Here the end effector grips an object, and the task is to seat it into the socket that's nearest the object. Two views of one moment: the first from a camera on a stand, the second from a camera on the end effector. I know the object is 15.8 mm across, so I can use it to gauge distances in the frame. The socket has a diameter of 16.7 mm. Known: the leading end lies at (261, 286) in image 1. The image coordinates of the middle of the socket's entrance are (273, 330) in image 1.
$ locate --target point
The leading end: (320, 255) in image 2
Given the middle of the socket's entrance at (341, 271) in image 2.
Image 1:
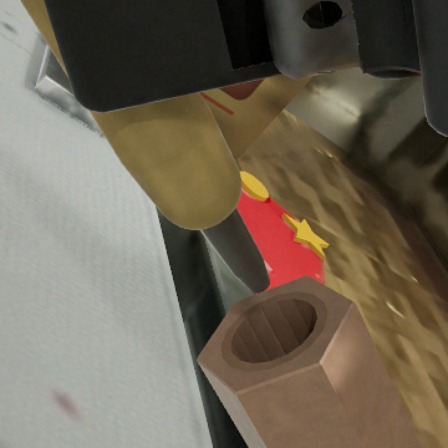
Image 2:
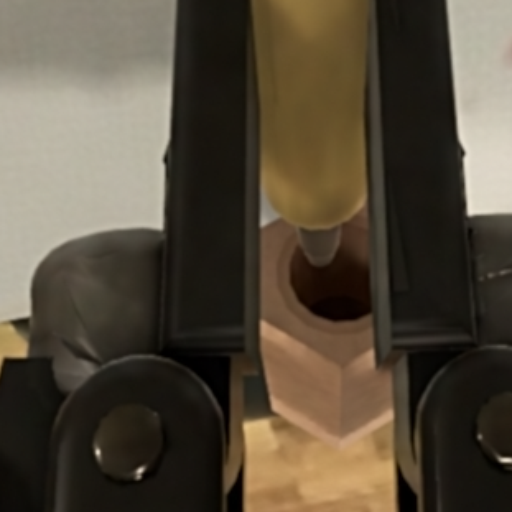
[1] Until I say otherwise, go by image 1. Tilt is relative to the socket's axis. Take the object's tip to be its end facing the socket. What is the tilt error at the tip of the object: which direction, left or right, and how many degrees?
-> Right, 4°
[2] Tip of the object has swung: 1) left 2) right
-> 2
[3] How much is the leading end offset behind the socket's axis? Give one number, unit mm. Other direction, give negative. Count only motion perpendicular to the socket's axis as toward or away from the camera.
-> -3.7
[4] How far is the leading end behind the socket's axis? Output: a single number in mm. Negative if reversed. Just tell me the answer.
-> -3.7
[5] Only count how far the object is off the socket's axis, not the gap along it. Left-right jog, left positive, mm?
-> 1.7 mm
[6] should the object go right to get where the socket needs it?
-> no
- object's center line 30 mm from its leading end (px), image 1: (172, 146)
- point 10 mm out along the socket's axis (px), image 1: (251, 288)
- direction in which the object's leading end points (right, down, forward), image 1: [0.47, 0.75, 0.47]
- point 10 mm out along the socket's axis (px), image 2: (341, 244)
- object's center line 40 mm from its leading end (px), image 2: (312, 88)
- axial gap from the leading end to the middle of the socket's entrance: 11.4 mm
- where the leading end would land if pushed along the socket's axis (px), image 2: (321, 285)
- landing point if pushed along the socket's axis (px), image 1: (287, 336)
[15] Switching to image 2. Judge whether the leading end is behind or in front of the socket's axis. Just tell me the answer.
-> in front
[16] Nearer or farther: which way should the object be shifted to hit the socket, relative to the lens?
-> Farther
